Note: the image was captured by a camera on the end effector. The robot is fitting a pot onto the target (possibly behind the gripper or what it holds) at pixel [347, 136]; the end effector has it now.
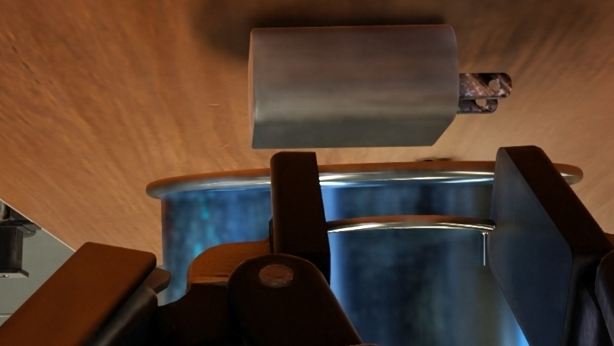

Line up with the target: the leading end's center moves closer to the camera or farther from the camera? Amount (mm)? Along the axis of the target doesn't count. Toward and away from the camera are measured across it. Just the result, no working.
12.4 mm farther

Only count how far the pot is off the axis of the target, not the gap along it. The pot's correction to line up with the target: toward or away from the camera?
Away

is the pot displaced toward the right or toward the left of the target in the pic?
toward the right

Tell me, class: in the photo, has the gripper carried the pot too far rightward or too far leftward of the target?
It has carried it too far rightward.

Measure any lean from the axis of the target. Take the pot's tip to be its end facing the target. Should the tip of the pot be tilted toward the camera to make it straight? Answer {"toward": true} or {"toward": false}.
{"toward": false}

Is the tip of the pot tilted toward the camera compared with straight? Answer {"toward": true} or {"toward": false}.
{"toward": true}

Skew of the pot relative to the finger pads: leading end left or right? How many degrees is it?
1 degree left
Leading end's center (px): (356, 177)
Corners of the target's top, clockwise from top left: (251, 121), (459, 117), (432, 149), (248, 152)
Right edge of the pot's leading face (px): (580, 169)
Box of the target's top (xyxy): [248, 117, 459, 152]
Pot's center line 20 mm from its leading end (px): (359, 265)
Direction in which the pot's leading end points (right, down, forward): [-0.03, -1.00, 0.06]
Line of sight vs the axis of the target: 75 degrees
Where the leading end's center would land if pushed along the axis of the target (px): (353, 122)
